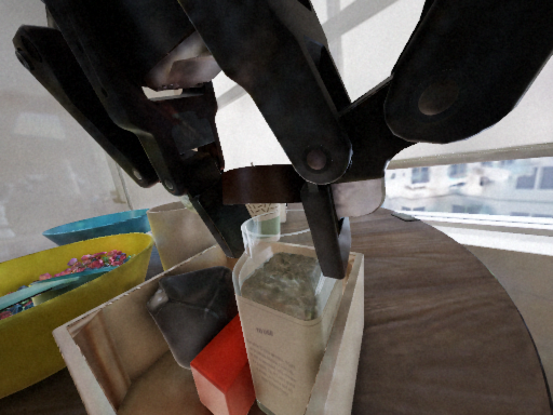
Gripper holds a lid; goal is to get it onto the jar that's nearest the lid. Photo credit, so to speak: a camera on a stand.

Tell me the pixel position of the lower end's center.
(275, 203)
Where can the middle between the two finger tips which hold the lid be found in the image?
(284, 254)
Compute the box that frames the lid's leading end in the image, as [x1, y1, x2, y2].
[223, 201, 328, 204]
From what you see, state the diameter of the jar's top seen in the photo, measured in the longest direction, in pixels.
86
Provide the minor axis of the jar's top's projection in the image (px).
26
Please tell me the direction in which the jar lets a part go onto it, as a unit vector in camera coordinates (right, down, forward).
[0.12, 0.97, 0.22]
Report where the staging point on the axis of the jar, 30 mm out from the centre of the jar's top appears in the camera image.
(275, 152)
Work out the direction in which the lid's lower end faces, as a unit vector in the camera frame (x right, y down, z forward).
[0.02, 1.00, 0.03]
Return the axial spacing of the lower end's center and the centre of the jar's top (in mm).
9
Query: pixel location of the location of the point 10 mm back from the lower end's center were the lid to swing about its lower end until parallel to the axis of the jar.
(272, 180)
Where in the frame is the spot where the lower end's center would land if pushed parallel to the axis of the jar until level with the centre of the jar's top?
(278, 222)
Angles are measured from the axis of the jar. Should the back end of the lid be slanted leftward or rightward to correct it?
It should be slanted leftward.
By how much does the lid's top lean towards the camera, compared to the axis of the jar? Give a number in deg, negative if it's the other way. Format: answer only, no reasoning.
-11
